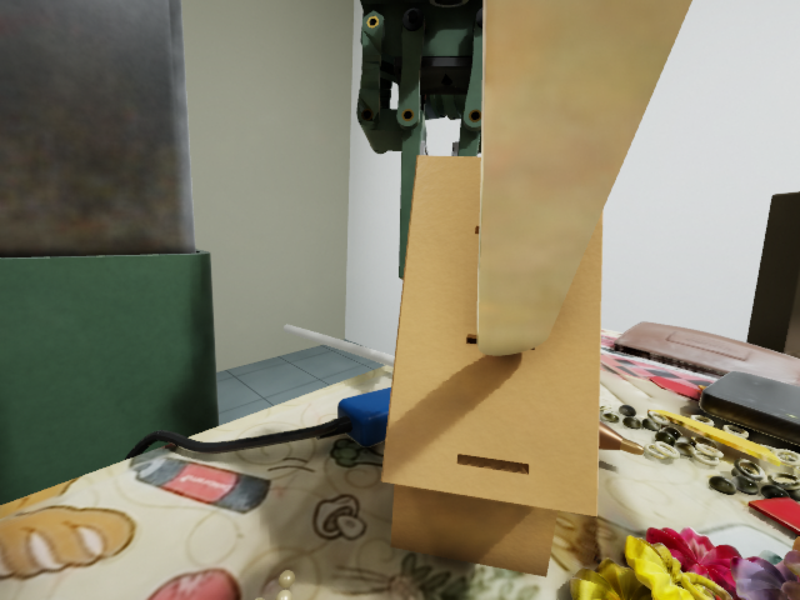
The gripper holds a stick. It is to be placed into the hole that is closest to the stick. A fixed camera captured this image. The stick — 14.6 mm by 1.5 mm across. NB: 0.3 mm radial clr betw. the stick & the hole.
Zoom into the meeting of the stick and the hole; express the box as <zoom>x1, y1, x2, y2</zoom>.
<zoom>380, 140, 720, 480</zoom>
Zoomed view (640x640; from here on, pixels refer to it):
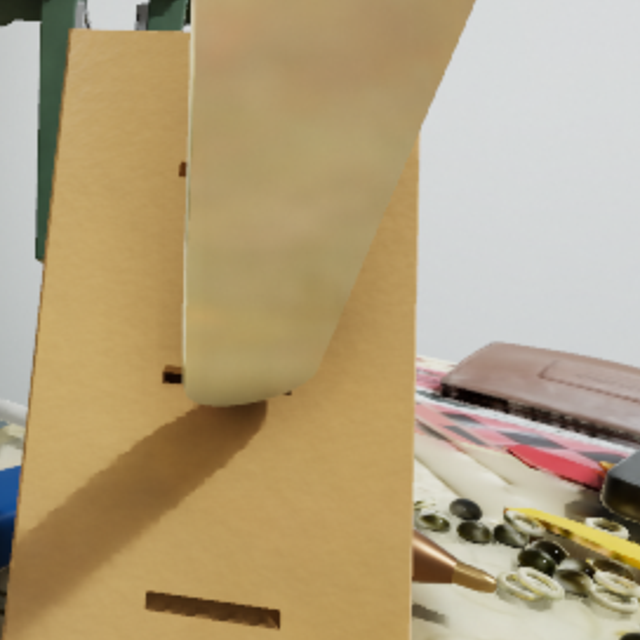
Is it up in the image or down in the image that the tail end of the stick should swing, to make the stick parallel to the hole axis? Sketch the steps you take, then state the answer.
Leading end at [243, 398]
50 mm back along its center line: [310, 85]
If it were straight, that would be at [400, 356]
The difference has a component of 288.3 px up in the image
At about 17.79 px/mm, that's 288.3 / 17.79 = 16.2 mm
Its tail end leans asin(16.2 / 50) = 19° that way, so its leading end points down in the image
Answer: Down
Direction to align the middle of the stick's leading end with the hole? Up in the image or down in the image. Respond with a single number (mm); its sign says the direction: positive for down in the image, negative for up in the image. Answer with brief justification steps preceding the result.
Leading end at [243, 398], hole at [226, 379]
Gap along the axis ≈ 0.2 mm
Pushed straight in, it lands at [243, 398]
Its miss has a component of 18.4 px down in the image
Scale that way ≈ 8.33 px/mm
Offset = 18.4 / 8.33 = 2.2 mm
Answer: -2.2
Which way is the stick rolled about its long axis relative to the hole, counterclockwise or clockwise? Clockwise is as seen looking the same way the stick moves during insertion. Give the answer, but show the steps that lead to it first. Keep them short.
Across its leading end, its midline runs from [206, 403] to [281, 392]
Matched to the hole, that would run from [205, 394] to [282, 401]
So it's rolled about 15° counterclockwise
Answer: Counterclockwise
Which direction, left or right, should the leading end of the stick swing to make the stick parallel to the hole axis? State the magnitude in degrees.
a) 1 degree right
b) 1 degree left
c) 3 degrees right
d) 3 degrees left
d
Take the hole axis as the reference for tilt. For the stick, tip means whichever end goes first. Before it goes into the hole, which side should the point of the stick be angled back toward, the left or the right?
It should be angled back toward the left.
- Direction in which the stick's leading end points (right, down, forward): [0.18, 0.49, 0.86]
